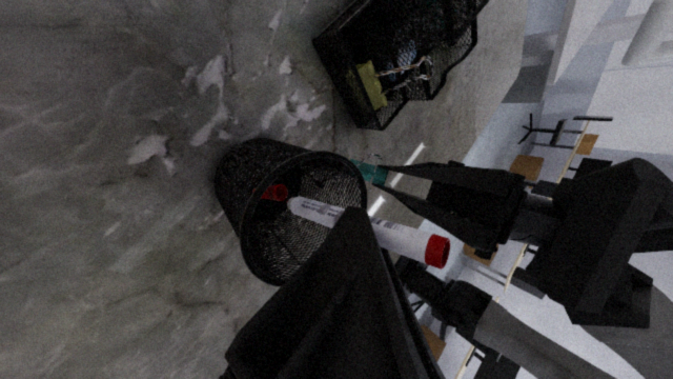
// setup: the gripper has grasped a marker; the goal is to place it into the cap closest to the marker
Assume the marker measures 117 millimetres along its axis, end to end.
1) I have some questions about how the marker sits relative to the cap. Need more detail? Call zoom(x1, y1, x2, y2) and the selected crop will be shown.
zoom(240, 140, 350, 250)
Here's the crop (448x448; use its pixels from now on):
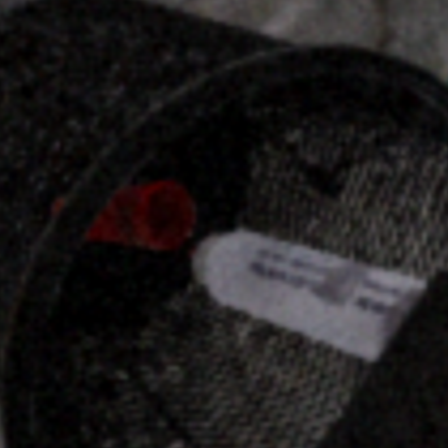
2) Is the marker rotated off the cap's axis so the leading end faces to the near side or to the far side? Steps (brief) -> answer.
If it were straight, the marker would be seen about 45° from end-on
It's seen about 35° from end-on
Its tail end leans 45 - 35 = 10° to the near side, so its leading end points to the far side
=> Far side
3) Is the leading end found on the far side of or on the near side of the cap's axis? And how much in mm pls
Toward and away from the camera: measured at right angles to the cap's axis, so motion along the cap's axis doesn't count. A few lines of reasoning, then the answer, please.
Leading end at (190, 252), cap at (171, 215)
Gap along the axis ≈ 10.5 mm
Pushed straight in, it lands at (153, 251)
Its miss has a component of 17.6 px to the near side
Scale that way ≈ 3.68 px/mm
Offset = 17.6 / 3.68 = 4.8 mm
=> Near side, 4.8 mm
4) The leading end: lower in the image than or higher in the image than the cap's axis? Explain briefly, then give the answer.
Leading end at (190, 252), cap at (171, 215)
Gap along the axis ≈ 10.5 mm
Pushed straight in, it lands at (153, 251)
Its miss has a component of 36.8 px toward the bottom of the picture
Scale that way ≈ 4.89 px/mm
Offset = 36.8 / 4.89 = 7.5 mm
=> Lower
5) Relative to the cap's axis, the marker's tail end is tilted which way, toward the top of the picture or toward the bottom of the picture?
Down
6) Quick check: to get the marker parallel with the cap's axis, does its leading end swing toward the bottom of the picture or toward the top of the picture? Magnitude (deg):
Down, 10°
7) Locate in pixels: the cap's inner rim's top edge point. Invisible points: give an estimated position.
(171, 184)
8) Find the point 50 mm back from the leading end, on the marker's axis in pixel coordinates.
(369, 311)
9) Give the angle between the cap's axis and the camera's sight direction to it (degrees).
43°
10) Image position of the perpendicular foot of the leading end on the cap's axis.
(207, 214)
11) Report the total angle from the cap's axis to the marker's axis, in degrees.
15°
